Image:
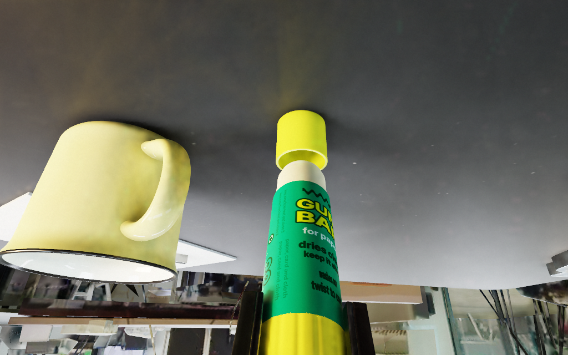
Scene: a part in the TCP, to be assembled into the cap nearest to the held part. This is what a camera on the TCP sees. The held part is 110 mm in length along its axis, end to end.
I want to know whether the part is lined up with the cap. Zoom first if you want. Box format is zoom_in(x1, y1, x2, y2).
zoom_in(160, 75, 440, 355)
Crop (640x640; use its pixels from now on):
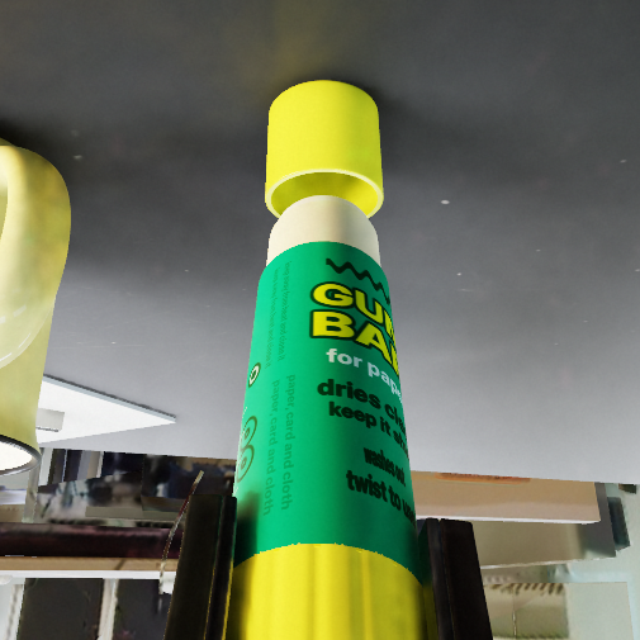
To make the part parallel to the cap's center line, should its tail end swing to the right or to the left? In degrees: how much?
0°
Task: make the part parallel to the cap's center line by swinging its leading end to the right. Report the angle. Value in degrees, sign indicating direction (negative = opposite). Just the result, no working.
0
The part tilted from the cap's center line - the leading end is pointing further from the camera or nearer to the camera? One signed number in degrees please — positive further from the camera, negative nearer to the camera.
27
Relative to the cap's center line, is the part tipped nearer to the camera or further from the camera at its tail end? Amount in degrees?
27° nearer
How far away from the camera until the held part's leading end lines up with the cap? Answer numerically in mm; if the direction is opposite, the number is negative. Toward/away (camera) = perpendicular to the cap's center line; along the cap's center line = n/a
-0.5
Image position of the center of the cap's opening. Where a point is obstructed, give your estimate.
(323, 201)
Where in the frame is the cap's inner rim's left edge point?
(270, 201)
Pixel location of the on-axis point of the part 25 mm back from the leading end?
(323, 298)
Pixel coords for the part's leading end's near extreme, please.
(323, 193)
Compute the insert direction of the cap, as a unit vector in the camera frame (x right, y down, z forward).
[0.02, -0.88, 0.47]
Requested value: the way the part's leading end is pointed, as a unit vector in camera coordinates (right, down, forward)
[0.05, -0.57, 0.82]
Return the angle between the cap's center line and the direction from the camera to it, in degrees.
59
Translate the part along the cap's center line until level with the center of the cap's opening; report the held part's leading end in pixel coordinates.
(323, 202)
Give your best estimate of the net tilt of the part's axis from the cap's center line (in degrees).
27
